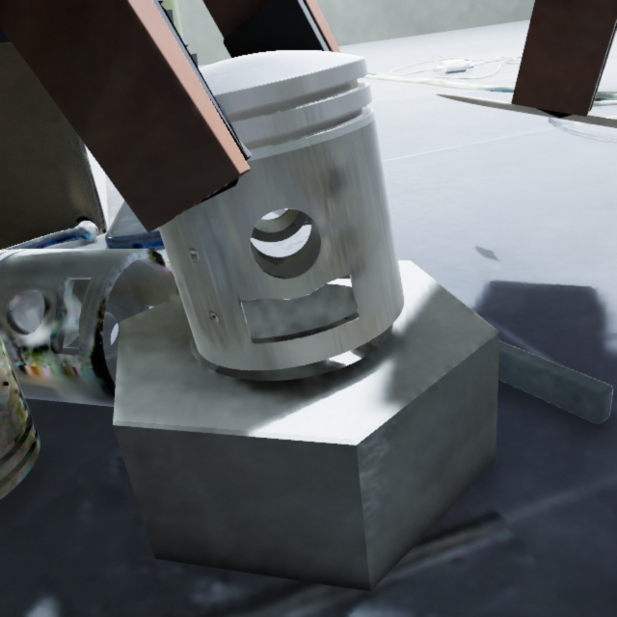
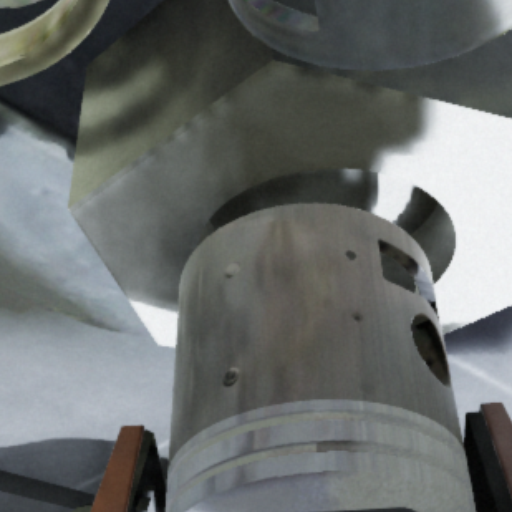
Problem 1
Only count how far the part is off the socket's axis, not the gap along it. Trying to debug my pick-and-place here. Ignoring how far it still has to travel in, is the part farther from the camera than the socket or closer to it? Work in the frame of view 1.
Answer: Closer

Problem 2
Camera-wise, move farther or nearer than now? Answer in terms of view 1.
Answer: Farther

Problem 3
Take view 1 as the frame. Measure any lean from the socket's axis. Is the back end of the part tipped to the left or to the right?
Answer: left

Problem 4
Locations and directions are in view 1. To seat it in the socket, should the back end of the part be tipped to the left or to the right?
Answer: right

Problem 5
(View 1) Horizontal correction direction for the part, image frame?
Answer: left

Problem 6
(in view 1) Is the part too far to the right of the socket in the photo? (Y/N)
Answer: Y

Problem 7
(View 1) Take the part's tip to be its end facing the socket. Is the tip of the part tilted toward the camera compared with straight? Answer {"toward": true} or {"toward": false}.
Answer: {"toward": true}

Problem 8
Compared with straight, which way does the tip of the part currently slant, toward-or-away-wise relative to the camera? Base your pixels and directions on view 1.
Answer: Toward the camera

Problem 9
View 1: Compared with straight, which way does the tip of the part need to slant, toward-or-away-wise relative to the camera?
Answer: Away from the camera
